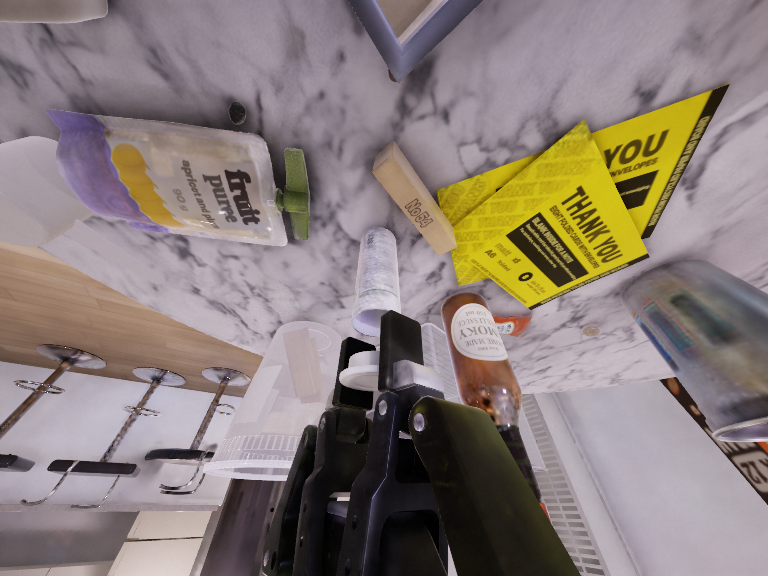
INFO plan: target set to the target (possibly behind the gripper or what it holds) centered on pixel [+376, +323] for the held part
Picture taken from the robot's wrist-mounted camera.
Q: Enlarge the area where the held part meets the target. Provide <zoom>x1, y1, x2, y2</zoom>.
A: <zoom>340, 290, 450, 400</zoom>
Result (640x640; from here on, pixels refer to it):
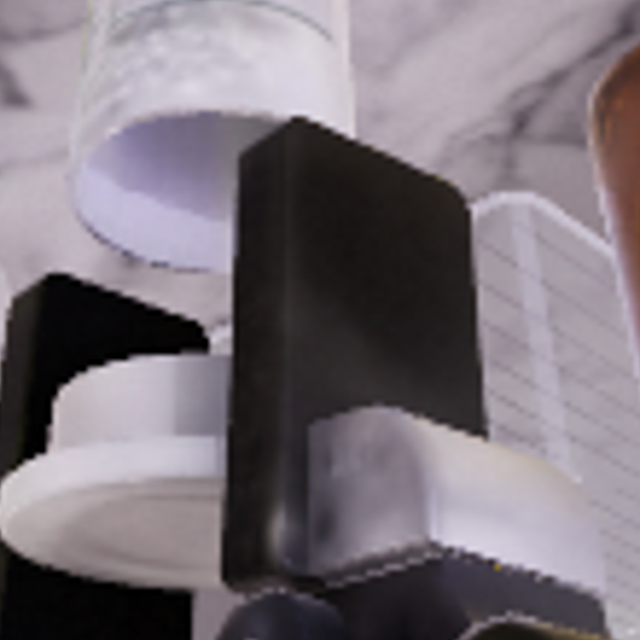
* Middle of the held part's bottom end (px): [207, 413]
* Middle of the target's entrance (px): [212, 195]
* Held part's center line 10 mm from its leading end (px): [203, 529]
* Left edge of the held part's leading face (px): [54, 410]
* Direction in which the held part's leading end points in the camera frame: [0.01, -0.80, 0.61]
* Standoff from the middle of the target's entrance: 24 mm
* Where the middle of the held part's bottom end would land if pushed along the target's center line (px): [213, 192]
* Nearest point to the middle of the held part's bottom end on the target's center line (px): [207, 416]
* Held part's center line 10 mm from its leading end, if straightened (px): [204, 525]
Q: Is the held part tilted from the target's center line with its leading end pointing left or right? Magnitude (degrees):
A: 0 deg
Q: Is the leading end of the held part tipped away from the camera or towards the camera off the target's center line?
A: Towards
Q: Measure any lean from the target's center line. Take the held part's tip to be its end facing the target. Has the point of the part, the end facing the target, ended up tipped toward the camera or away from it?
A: Toward the camera
